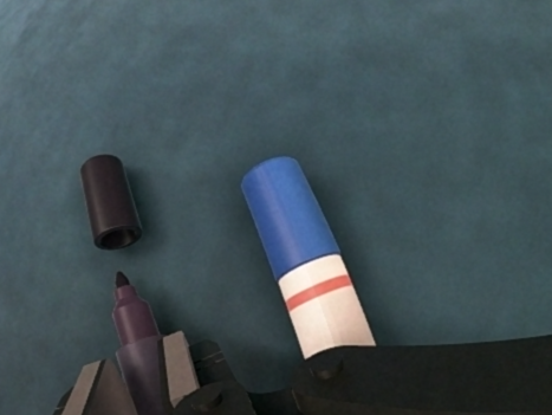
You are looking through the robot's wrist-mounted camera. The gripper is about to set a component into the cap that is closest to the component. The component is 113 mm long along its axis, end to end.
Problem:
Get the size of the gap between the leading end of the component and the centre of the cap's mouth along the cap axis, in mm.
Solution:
13 mm
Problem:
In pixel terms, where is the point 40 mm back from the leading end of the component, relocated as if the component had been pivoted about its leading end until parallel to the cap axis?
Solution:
(151, 392)
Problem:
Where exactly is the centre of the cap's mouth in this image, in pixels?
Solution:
(118, 238)
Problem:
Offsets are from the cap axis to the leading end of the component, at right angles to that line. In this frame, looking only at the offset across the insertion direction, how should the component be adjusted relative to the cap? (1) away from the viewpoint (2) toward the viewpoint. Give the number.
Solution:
1
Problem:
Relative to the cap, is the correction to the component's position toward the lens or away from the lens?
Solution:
Away from the lens
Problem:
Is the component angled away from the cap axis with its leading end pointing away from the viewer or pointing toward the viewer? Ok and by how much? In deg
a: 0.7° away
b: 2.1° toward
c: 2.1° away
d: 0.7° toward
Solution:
c
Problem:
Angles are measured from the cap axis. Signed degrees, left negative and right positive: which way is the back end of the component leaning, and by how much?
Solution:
+2.8°
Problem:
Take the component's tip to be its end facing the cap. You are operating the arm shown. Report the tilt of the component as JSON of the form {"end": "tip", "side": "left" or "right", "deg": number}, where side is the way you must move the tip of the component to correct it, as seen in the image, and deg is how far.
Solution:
{"end": "tip", "side": "right", "deg": 2.8}
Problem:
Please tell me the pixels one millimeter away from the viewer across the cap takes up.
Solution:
1.3
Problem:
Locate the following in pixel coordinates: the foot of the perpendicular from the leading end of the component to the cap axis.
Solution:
(127, 273)
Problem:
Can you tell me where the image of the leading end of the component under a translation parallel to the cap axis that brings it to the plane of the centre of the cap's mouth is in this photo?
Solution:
(110, 236)
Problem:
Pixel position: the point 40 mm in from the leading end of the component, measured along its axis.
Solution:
(157, 389)
